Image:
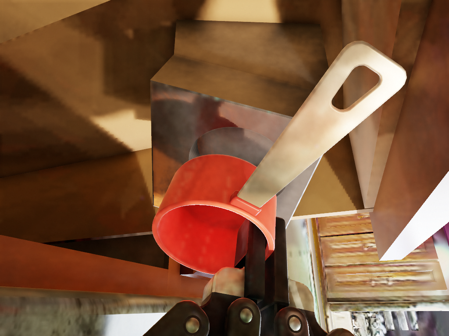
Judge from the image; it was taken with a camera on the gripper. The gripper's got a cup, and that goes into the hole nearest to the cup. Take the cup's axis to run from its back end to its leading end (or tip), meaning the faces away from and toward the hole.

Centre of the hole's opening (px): [237, 169]
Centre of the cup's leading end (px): [224, 191]
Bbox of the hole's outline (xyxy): [188, 126, 289, 204]
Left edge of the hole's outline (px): [189, 154]
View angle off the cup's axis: 47.1 deg
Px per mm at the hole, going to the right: 1.8
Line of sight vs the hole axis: 43.2 deg
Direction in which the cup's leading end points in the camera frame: [0.17, -0.66, 0.73]
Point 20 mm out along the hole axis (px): [229, 195]
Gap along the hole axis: 0.0226 m
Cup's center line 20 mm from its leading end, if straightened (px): [214, 222]
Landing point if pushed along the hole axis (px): [233, 162]
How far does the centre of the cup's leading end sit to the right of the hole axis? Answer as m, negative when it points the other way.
-0.0032
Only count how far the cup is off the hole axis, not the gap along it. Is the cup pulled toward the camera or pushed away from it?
pulled
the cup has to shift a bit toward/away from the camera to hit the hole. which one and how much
away, 4.3 mm
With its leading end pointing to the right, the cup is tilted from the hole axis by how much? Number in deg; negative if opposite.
-3.2
